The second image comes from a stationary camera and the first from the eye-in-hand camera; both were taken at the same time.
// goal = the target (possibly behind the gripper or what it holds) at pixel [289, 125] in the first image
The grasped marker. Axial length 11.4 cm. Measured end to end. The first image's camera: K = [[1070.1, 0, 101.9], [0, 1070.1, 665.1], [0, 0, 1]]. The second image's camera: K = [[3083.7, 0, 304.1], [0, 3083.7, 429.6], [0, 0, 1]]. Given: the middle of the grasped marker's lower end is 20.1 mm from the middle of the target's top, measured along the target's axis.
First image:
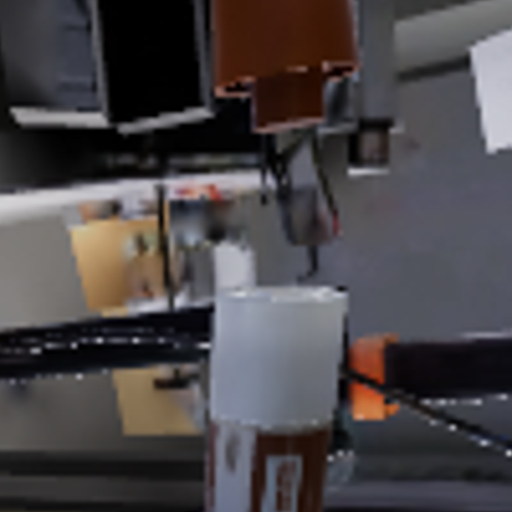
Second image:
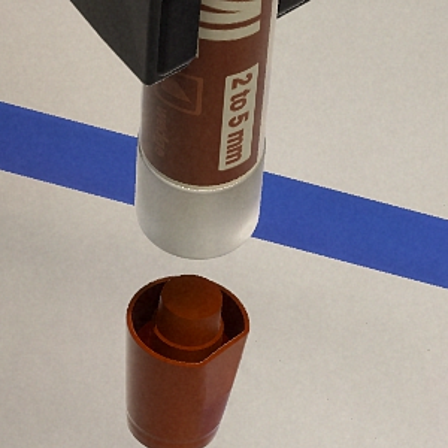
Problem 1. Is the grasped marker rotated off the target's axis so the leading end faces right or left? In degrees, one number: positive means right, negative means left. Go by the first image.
9
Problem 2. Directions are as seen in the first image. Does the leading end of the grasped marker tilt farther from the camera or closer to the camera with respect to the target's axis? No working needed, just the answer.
Closer
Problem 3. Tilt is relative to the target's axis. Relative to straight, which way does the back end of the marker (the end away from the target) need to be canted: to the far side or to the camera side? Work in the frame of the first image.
Camera side
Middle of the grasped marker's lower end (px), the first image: (281, 291)
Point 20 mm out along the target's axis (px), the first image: (300, 288)
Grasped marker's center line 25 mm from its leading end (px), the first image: (266, 471)
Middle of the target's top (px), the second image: (191, 296)
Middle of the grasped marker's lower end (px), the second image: (196, 210)
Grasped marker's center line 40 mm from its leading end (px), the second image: (209, 31)
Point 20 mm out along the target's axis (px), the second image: (207, 201)
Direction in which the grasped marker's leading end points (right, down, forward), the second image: [-0.07, 0.53, 0.84]
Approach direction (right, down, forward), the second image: [-0.14, 0.65, 0.74]
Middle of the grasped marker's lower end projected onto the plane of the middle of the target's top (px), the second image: (181, 305)
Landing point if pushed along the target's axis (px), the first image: (269, 129)
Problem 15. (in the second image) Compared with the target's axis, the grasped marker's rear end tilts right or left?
Left
